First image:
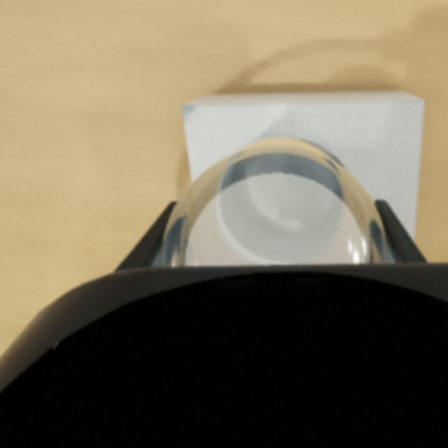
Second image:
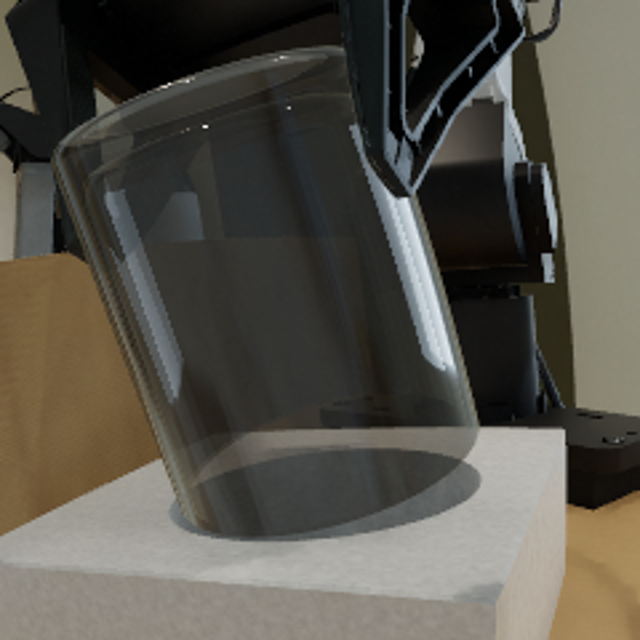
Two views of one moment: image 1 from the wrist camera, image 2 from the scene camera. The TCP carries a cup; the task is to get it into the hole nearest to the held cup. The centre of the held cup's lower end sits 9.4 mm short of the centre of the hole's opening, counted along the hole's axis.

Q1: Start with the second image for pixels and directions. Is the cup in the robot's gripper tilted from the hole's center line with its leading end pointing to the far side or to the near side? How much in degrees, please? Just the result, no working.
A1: 10 degrees to the far side

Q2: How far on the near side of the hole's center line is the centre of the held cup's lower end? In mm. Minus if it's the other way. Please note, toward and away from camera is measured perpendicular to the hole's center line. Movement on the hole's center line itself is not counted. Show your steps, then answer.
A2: The second image: leading end at (325, 452), hole at (323, 486)
The first image: leading end at (280, 204), hole at (287, 203)
Let g be the gap along the axis, d the offset away from the second image's camera, and s the offset to the right in the second image
s ≈ 1.3 mm
In the second image it looks 7.8 mm out along the axis: 0.96 g + 0.27 d = 7.8
In the first image it looks 1.2 mm out along the axis: 0.41 g + 0.75 d + 0.52 s = 1.2
Solving: g = 9.4 mm, d = -4.4 mm
Final answer: 4.4

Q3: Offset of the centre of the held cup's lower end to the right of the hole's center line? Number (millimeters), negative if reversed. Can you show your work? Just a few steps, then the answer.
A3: Leading end at (325, 452), hole at (323, 486)
Gap along the axis ≈ 9.4 mm
Pushed straight in, it lands at (330, 490)
Its miss has a component of 5.6 px right
Scale that way ≈ 4.16 px/mm
Offset = 5.6 / 4.16 = 1.3 mm
Final answer: 1.3

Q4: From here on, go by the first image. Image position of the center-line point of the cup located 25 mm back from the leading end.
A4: (279, 215)

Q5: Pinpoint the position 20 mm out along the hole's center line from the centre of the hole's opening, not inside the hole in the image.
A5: (285, 219)

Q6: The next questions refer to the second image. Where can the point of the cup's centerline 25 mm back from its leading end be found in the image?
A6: (294, 353)

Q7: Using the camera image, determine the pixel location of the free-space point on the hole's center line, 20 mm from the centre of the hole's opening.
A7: (314, 405)

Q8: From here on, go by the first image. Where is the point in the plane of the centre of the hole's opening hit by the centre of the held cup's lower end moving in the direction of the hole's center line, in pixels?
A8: (281, 197)

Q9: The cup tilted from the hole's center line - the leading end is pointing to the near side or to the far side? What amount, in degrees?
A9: 14 degrees to the far side

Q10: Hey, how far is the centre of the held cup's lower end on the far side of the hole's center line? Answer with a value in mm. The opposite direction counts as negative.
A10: -2.9

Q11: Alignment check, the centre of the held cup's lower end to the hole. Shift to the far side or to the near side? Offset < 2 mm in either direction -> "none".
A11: far side
